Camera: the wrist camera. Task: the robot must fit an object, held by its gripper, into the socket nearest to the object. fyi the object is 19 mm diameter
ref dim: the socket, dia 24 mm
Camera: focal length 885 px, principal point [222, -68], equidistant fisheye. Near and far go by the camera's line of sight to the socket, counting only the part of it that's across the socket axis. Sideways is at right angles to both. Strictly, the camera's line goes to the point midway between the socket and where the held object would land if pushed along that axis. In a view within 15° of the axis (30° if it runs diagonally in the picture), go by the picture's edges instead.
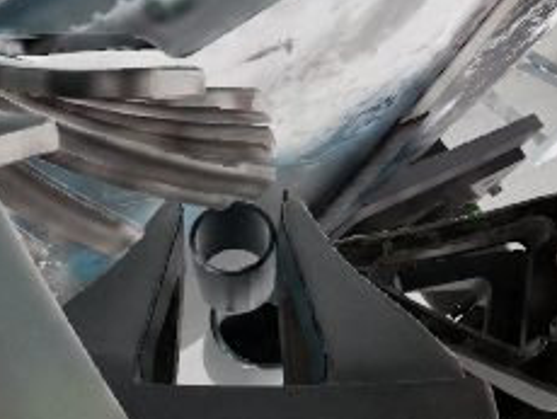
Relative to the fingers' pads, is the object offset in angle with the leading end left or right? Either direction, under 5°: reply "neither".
neither

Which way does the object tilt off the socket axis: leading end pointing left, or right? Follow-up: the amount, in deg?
right, 8°

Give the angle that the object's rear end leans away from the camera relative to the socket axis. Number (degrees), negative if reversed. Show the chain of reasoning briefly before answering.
Leading end at [235, 279]
20 mm back along its center line: [232, 244]
If it were straight, that would be at [241, 256]
The difference has a component of 8.6 px farther from the camera
At about 4.22 px/mm, that's 8.6 / 4.22 = 2.0 mm
Its rear end leans asin(2.0 / 20) = 6° that way, so its leading end points closer to the camera
So: 6

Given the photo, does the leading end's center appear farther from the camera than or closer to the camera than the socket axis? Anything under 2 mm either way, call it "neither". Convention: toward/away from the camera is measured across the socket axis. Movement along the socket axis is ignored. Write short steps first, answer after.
Leading end at [235, 279], socket at [267, 315]
Gap along the axis ≈ 1.7 mm
Pushed straight in, it lands at [234, 281]
Its miss has a component of 21.6 px farther from the camera
Scale that way ≈ 3.91 px/mm
Offset = 21.6 / 3.91 = 5.5 mm
So: farther

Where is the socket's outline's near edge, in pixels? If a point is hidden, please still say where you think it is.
[250, 361]

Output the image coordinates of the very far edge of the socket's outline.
[283, 271]

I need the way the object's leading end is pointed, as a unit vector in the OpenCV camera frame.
[0.04, 0.72, 0.69]
